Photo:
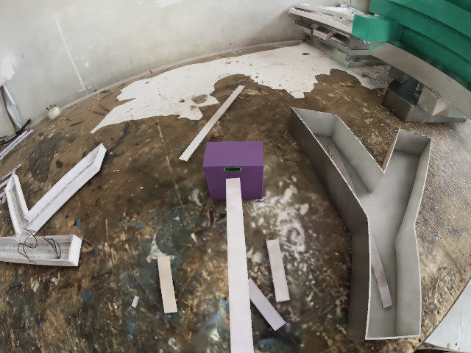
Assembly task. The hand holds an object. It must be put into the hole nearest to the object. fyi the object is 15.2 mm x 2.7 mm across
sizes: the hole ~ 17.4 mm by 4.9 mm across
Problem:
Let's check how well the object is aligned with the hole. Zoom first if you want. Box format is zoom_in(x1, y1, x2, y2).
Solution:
zoom_in(190, 140, 290, 240)
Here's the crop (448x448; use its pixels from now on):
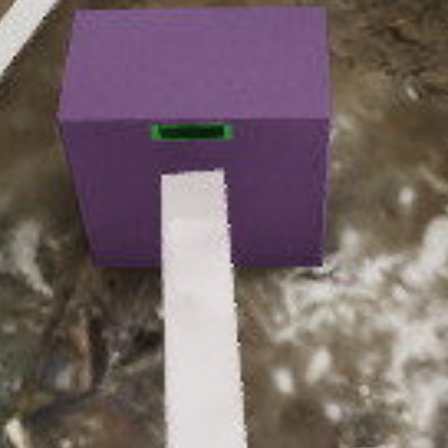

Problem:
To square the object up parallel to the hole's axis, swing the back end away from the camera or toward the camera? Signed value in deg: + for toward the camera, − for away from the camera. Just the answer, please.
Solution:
-9

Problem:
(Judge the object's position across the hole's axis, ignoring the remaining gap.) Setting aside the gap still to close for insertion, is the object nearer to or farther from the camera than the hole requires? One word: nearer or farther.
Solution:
nearer

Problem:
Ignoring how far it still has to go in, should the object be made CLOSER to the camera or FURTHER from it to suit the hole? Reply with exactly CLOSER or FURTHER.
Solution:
FURTHER

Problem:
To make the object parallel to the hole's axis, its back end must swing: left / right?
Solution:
Left

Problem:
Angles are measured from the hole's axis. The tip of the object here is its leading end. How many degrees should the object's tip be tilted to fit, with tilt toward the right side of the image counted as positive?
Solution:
4°

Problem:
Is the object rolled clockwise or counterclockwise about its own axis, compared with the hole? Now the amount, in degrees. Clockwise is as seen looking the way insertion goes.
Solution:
Counterclockwise, 2°

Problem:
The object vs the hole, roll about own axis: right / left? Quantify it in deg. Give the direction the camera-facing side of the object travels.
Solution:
Left, 2°
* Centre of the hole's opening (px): (191, 132)
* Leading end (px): (192, 176)
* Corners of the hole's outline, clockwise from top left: (158, 126), (223, 125), (224, 137), (160, 138)
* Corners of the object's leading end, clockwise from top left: (161, 175), (223, 169), (223, 177), (162, 183)
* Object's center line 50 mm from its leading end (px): (201, 337)
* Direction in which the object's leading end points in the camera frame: [-0.04, -0.67, 0.74]
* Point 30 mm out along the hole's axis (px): (186, 223)
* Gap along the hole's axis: 22 mm
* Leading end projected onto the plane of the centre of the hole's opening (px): (196, 110)
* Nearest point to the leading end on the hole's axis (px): (187, 198)
